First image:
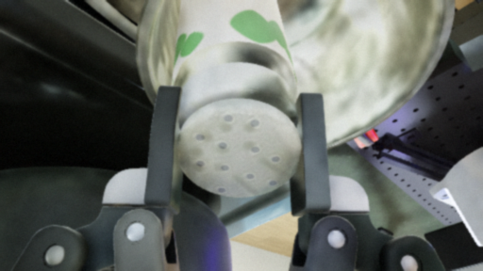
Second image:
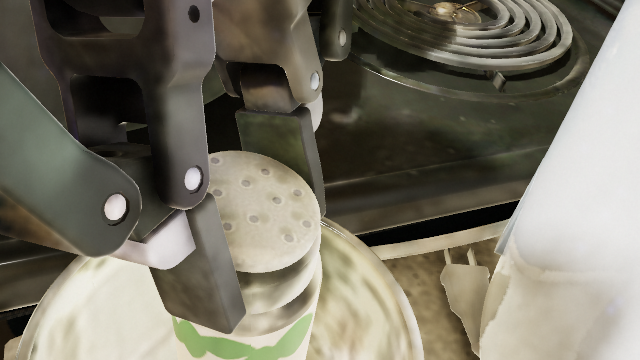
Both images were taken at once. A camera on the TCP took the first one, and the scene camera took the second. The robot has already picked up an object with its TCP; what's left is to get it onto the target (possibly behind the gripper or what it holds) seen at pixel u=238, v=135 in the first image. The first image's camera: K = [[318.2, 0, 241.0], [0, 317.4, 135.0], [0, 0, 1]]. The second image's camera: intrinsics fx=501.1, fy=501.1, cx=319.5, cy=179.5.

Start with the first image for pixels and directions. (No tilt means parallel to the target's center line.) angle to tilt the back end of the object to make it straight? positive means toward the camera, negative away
-12°
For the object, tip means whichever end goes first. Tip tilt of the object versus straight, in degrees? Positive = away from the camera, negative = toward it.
+12°
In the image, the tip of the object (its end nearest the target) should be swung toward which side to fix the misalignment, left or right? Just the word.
left
